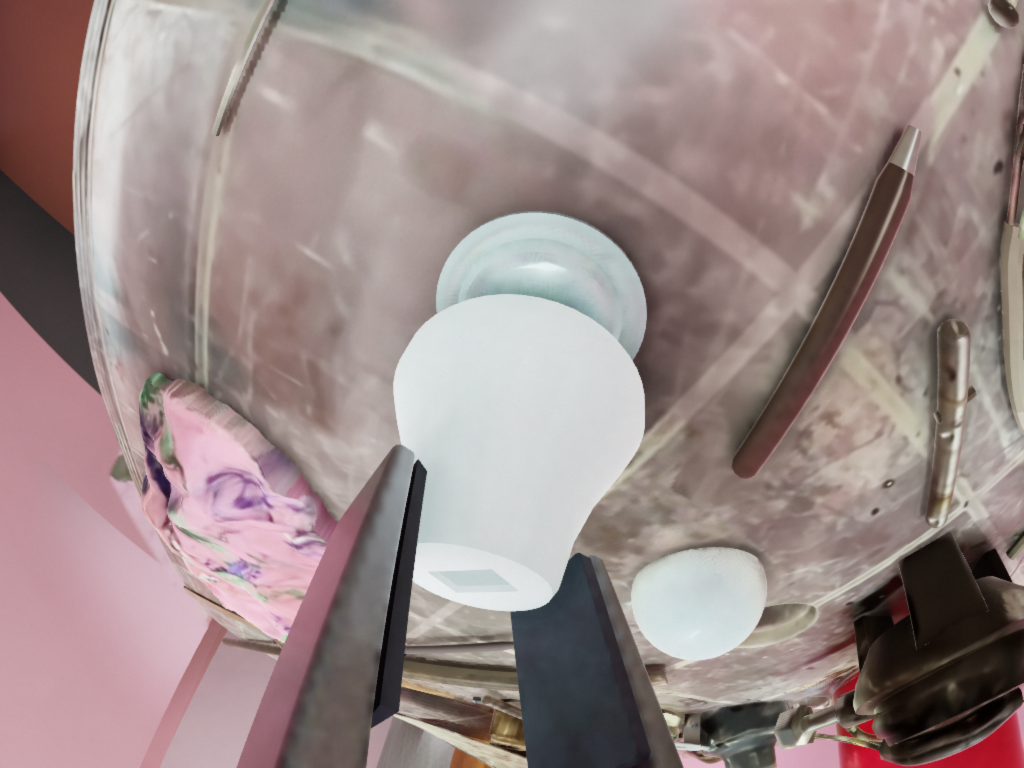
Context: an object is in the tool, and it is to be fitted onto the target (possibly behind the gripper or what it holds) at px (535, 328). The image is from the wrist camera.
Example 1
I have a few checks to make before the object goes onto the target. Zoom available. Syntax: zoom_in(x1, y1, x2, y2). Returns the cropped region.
zoom_in(220, 200, 750, 730)
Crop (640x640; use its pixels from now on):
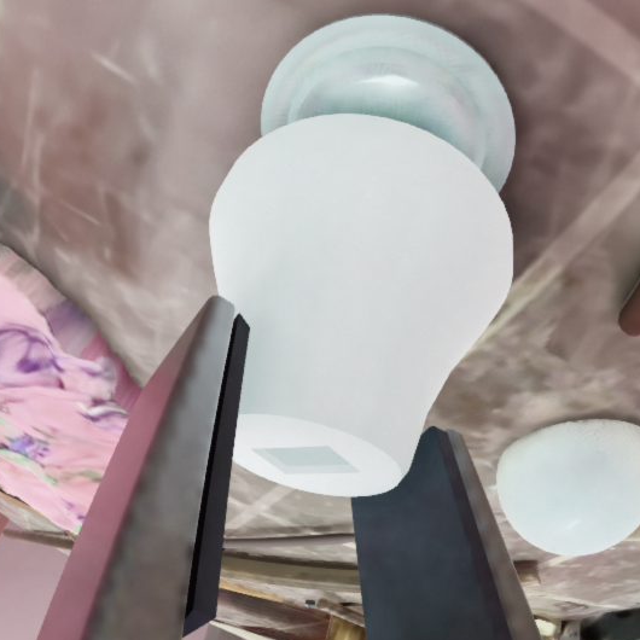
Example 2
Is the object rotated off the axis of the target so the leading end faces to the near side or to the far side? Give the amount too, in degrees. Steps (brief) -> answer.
If it were straight, the object would be seen about 39° from end-on
It's seen about 45° from end-on
Its back end leans 45 - 39 = 6° to the far side, so its leading end points to the near side
Final answer: Near side, 6°
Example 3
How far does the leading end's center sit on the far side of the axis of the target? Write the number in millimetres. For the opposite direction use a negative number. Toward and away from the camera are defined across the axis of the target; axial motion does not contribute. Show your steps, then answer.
Leading end at x=363, y=238, target at x=380, y=155
Gap along the axis ≈ 4.9 mm
Pushed straight on, it lands at x=367, y=223
Its miss has a component of 69.7 px to the far side
Scale that way ≈ 4.25 px/mm
Offset = 69.7 / 4.25 = 16.4 mm
Final answer: +16.4
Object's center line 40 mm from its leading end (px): x=315, y=420
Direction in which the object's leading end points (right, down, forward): [0.19, -0.66, 0.73]
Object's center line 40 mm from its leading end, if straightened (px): x=315, y=407
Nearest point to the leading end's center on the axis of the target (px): x=376, y=168
